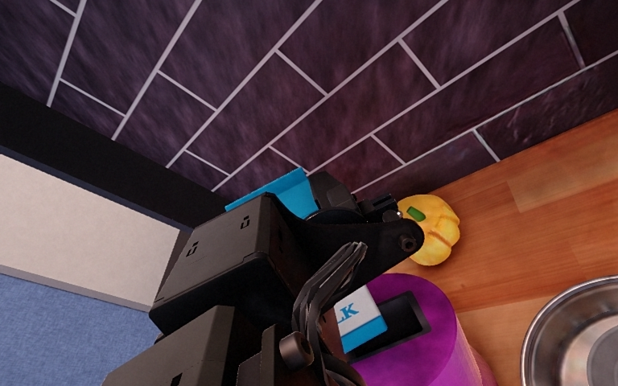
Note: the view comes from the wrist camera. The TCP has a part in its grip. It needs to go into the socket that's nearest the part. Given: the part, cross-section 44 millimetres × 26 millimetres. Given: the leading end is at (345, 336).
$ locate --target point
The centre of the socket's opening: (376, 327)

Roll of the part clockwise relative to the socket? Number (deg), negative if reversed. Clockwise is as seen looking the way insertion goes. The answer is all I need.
-9

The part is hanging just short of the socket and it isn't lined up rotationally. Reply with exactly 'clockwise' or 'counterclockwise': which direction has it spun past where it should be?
counterclockwise

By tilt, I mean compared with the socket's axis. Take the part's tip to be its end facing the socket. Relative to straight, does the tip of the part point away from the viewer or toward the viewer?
toward

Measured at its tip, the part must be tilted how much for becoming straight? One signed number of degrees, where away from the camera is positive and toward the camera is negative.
+10°

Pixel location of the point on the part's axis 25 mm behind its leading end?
(325, 299)

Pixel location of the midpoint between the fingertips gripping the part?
(286, 220)

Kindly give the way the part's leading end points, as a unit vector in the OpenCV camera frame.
[0.46, 0.87, 0.18]

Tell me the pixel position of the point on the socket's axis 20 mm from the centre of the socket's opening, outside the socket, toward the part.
(362, 302)

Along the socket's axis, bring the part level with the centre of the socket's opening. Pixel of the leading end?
(349, 342)
